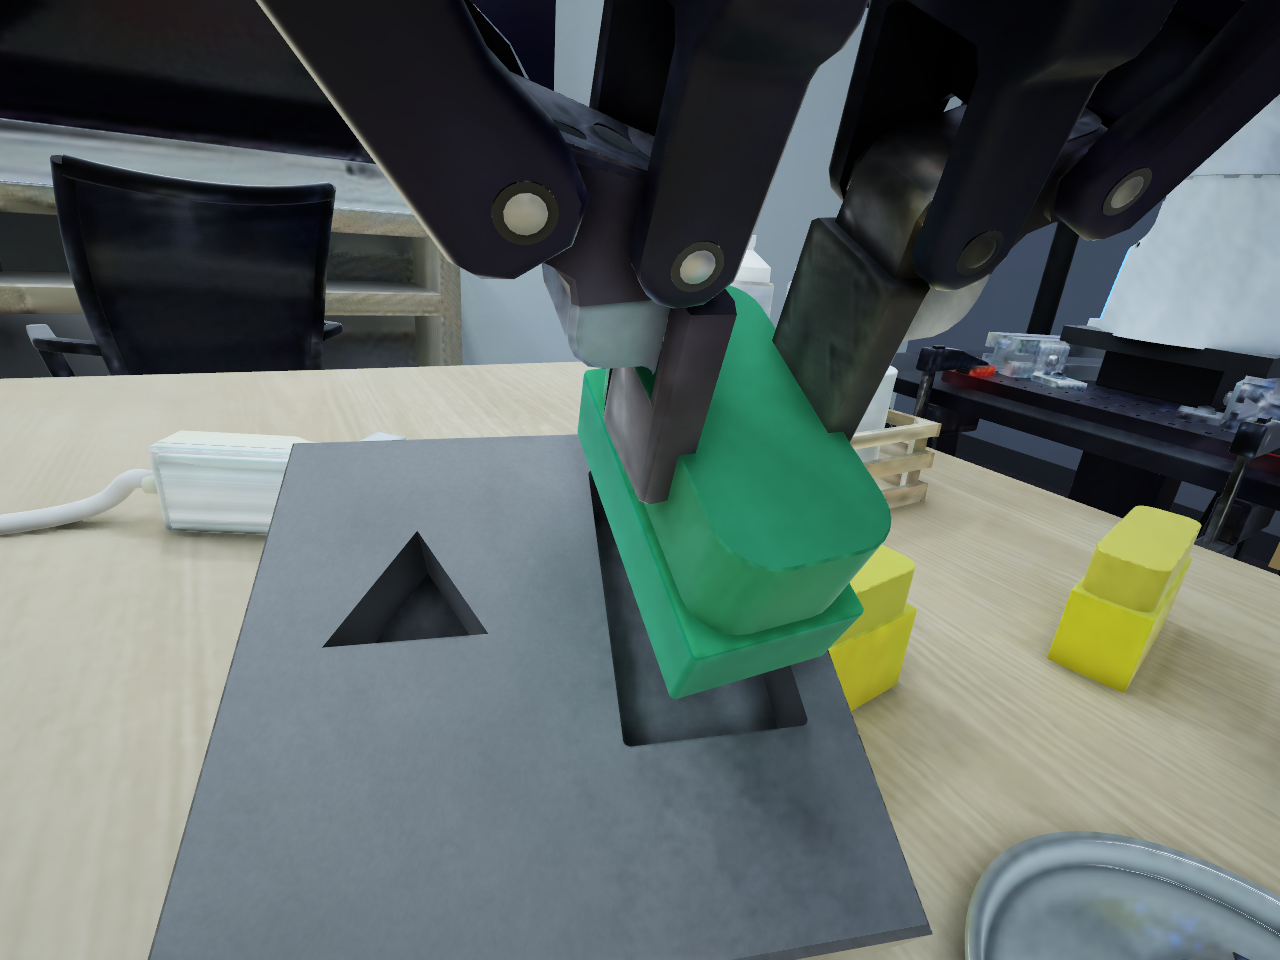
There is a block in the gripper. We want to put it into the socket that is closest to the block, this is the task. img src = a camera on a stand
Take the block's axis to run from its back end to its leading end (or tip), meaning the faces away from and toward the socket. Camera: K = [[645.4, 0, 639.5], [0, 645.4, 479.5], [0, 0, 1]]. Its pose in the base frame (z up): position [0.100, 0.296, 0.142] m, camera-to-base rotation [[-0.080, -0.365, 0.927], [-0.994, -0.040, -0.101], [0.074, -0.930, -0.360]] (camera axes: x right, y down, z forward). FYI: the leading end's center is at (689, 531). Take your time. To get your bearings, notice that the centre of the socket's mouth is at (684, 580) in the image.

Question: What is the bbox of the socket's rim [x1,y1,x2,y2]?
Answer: [587, 464, 809, 747]

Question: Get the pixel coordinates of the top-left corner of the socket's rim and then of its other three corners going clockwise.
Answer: (587, 469), (726, 464), (809, 725), (623, 747)

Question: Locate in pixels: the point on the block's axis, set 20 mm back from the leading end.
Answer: (712, 472)

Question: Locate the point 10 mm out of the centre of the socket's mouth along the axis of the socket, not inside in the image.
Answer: (691, 553)

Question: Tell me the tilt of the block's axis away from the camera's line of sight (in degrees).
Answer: 35

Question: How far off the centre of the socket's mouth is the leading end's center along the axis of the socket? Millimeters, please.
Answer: 13 mm

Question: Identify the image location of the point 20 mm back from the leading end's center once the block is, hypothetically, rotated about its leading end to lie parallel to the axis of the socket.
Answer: (707, 465)

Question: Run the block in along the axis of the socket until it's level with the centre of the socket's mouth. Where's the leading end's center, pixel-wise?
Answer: (680, 566)

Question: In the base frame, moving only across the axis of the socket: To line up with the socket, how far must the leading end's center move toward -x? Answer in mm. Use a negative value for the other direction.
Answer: +3

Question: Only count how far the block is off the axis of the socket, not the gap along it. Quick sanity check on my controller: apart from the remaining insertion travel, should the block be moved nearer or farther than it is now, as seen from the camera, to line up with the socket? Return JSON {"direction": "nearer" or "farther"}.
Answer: {"direction": "nearer"}

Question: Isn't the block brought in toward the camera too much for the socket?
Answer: No

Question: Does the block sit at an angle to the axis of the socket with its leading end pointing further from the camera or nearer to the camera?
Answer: Further

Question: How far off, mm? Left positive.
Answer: 2 mm

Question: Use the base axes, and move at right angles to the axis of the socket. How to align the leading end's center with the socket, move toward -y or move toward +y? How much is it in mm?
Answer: 1 mm -y

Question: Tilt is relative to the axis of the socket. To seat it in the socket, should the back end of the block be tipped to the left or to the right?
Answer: left

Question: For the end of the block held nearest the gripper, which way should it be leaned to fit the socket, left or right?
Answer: left

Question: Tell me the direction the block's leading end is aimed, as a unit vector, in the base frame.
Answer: [0.52, 0.04, -0.85]

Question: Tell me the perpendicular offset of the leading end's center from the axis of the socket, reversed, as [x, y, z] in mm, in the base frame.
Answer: [-3.2, -0.5, -1.6]

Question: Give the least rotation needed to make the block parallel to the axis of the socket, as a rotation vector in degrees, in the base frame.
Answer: [-2, 4, -1]

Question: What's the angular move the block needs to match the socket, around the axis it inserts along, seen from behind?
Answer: 10 degrees clockwise

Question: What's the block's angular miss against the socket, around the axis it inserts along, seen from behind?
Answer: 10 degrees counterclockwise
